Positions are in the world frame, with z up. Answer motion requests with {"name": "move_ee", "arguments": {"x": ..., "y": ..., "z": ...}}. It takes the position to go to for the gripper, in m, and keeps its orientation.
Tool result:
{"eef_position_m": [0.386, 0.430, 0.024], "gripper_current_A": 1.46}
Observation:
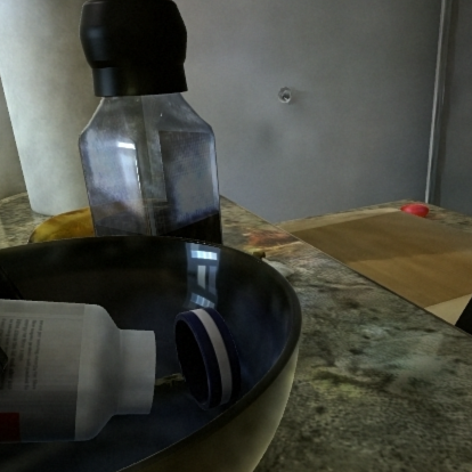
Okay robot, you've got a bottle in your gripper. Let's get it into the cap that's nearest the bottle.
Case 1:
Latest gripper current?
1.46 A

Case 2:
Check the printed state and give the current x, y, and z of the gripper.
[0.386, 0.430, 0.024]

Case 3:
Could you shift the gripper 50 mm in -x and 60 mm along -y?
{"name": "move_ee", "arguments": {"x": 0.336, "y": 0.370, "z": 0.024}}
